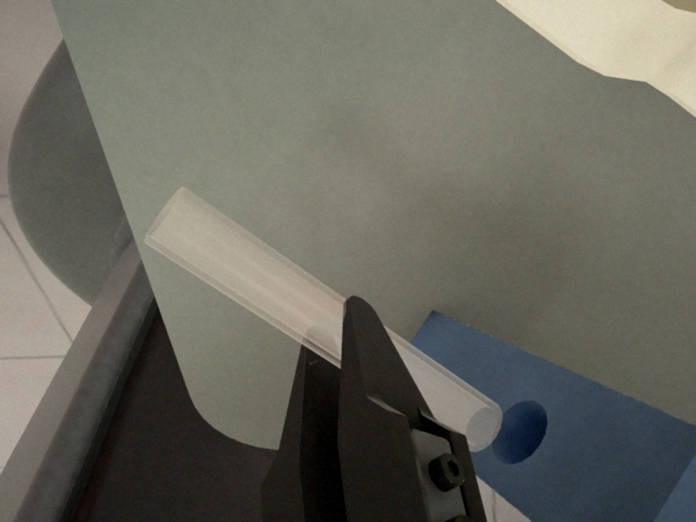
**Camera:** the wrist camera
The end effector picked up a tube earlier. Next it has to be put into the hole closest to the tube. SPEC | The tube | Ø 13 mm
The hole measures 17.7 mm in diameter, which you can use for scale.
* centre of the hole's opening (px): [518, 431]
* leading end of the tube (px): [481, 426]
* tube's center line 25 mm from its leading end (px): [404, 375]
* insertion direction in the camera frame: [0.75, 0.56, 0.36]
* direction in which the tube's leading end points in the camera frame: [0.76, 0.55, 0.36]
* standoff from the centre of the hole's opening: 15.0 mm
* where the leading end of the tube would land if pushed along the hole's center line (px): [522, 455]
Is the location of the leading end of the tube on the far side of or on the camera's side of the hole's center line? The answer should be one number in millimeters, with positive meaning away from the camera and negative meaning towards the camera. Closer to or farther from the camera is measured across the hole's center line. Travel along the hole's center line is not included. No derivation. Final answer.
-5.9
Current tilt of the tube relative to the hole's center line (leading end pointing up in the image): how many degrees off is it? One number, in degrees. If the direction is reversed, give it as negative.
1
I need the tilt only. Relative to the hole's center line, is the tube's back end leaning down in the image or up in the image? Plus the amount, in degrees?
1° down
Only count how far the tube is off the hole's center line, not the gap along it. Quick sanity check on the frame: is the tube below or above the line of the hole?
Below
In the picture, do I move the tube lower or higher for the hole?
Move it higher in the picture.
